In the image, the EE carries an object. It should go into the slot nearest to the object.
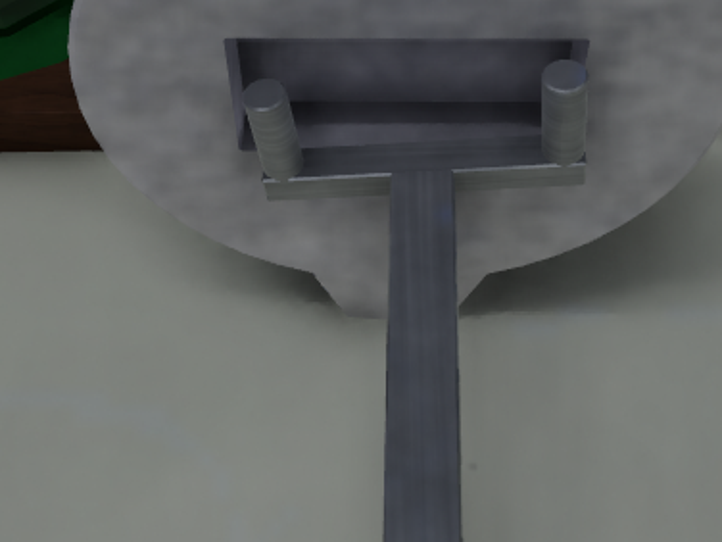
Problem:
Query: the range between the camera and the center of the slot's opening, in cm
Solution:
16.8 cm

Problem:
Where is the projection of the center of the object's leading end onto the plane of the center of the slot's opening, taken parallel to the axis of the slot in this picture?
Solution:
(418, 98)

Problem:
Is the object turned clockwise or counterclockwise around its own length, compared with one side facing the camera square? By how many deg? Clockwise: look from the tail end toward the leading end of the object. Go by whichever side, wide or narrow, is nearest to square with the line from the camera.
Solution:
4.7 degrees counterclockwise

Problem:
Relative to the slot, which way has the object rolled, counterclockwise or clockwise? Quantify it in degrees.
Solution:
6.4 degrees counterclockwise

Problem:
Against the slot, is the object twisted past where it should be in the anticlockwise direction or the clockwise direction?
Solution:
anticlockwise

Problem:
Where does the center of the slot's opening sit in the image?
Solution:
(404, 98)

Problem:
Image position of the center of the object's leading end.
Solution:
(418, 117)

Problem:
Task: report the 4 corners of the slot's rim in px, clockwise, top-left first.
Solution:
(223, 38), (590, 39), (567, 152), (239, 150)

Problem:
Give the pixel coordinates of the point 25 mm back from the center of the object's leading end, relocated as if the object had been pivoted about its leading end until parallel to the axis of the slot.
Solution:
(421, 263)

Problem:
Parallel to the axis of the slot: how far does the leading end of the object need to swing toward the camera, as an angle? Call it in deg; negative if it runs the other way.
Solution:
-0.5

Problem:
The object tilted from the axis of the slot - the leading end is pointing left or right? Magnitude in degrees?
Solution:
0.9 degrees right

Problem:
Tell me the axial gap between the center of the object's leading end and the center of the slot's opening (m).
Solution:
0.0036

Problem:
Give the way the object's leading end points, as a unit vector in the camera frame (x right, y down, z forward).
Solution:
[0.03, -0.80, 0.60]
